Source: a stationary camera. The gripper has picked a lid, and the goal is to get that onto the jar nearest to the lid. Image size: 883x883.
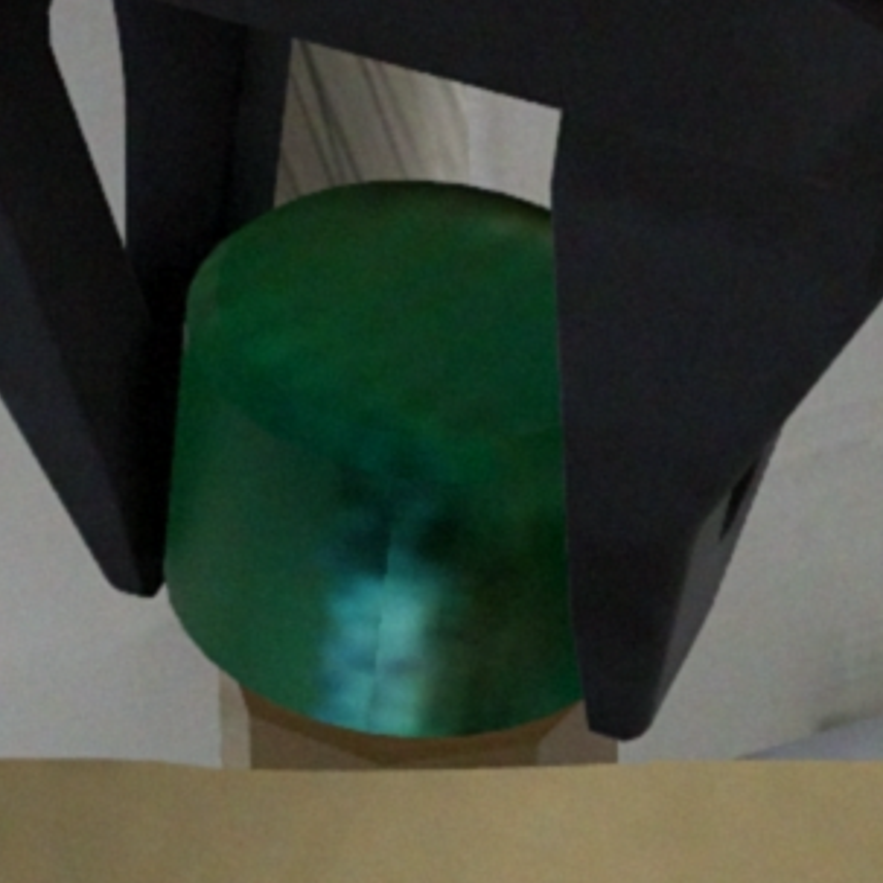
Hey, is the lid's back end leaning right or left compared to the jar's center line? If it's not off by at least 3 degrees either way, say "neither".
Right
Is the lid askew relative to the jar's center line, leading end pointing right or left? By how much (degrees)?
5 degrees left
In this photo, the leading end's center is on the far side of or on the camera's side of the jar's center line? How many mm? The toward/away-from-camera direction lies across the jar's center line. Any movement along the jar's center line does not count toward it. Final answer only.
0.1 mm to the camera's side
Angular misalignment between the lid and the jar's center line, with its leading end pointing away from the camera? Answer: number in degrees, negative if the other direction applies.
2
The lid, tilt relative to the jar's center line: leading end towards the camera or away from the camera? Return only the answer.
Away
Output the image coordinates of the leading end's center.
[402, 581]
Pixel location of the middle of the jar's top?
[416, 642]
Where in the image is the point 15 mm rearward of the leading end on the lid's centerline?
[419, 401]
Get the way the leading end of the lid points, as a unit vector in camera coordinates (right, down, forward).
[-0.04, 0.80, 0.60]
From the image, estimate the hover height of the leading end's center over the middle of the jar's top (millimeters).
5.1
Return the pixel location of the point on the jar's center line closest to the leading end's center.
[416, 581]
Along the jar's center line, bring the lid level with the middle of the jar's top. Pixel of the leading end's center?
[403, 643]
